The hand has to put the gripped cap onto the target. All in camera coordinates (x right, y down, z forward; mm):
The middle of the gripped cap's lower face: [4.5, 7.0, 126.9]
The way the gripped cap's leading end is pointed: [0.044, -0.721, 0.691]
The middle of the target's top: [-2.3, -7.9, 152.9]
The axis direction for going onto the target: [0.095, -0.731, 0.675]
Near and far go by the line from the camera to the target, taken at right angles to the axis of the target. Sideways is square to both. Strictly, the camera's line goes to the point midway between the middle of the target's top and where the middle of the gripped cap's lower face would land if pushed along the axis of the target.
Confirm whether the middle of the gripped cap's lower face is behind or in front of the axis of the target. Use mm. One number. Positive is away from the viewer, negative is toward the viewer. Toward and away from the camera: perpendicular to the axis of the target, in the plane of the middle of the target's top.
-10

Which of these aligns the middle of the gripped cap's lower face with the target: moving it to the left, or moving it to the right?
left

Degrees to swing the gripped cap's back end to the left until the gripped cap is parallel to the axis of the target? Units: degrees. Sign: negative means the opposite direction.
3

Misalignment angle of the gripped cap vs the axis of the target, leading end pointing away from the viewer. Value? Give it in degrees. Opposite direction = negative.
1
